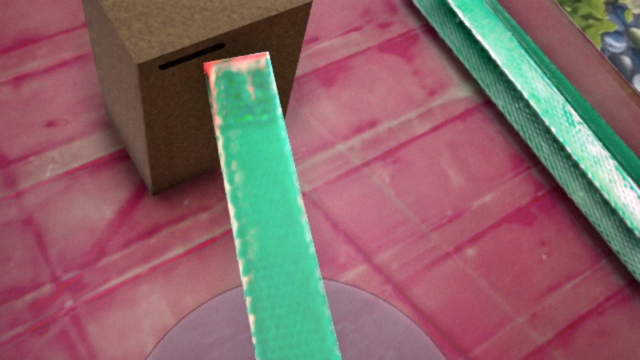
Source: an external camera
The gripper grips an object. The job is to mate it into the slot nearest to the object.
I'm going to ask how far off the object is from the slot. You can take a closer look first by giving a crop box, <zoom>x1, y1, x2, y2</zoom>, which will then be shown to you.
<zoom>60, 0, 410, 350</zoom>
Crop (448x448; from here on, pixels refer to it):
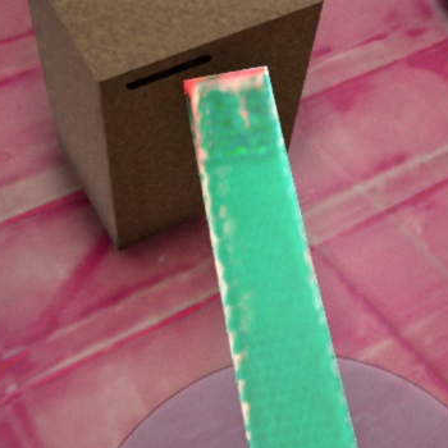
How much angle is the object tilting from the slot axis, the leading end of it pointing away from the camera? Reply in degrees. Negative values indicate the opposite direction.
8
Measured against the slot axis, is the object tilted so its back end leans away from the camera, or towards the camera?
Towards
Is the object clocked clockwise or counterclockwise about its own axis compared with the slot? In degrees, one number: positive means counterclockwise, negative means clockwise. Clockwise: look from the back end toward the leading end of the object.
6
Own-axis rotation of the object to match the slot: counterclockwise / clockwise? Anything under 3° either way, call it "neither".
Clockwise
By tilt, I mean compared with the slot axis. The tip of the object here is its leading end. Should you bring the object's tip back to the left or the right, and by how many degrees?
The left, 16°
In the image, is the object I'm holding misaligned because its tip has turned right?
Yes
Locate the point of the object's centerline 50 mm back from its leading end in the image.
[287, 328]
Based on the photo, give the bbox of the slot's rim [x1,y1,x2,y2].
[125, 55, 211, 89]
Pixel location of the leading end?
[225, 74]
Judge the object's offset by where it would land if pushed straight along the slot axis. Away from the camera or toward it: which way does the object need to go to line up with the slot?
toward
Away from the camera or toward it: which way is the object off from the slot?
away
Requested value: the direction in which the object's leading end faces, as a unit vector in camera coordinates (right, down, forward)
[-0.25, -0.87, 0.43]
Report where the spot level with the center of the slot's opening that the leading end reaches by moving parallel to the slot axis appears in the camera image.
[212, 54]
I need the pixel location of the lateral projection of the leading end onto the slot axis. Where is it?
[182, 92]
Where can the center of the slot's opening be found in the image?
[169, 72]
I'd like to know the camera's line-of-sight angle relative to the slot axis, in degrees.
57°
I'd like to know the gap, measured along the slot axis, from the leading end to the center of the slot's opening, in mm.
5 mm
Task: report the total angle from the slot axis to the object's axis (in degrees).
18°
